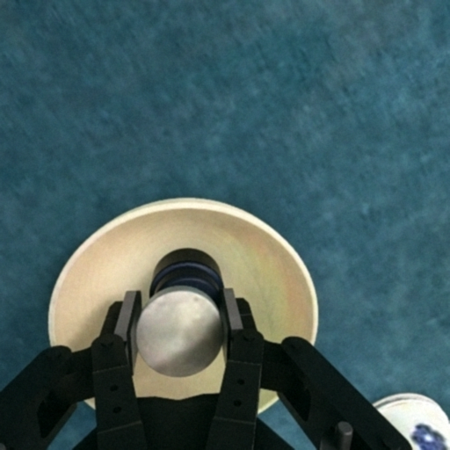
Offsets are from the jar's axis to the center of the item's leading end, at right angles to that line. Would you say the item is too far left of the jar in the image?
Yes
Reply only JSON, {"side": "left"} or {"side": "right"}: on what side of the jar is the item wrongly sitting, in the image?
{"side": "left"}
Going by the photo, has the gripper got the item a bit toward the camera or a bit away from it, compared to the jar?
A bit away from the camera, 5.5 mm.
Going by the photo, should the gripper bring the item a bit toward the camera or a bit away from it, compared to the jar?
A bit toward the camera, 5.5 mm.
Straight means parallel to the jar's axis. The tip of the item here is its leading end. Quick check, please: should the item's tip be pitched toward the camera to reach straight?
Yes
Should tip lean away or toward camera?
toward
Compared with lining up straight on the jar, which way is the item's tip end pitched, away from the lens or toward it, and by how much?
Away from the lens, 16°
